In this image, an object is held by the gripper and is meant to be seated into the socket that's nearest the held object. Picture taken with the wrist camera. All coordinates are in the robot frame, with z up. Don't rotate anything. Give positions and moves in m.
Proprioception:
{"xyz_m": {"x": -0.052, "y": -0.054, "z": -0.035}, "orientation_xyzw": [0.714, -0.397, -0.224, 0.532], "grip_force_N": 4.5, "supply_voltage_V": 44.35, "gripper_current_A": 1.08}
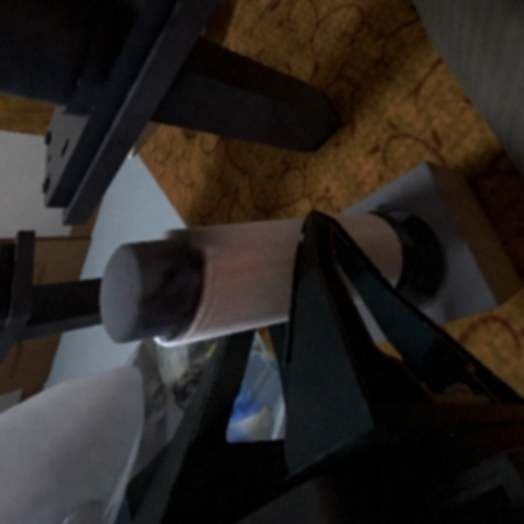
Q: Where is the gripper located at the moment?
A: {"x": -0.052, "y": -0.054, "z": -0.035}

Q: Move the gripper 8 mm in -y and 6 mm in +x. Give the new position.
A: {"x": -0.046, "y": -0.062, "z": -0.035}

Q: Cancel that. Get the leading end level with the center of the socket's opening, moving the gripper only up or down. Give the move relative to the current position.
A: {"x": 0.000, "y": 0.000, "z": -0.002}
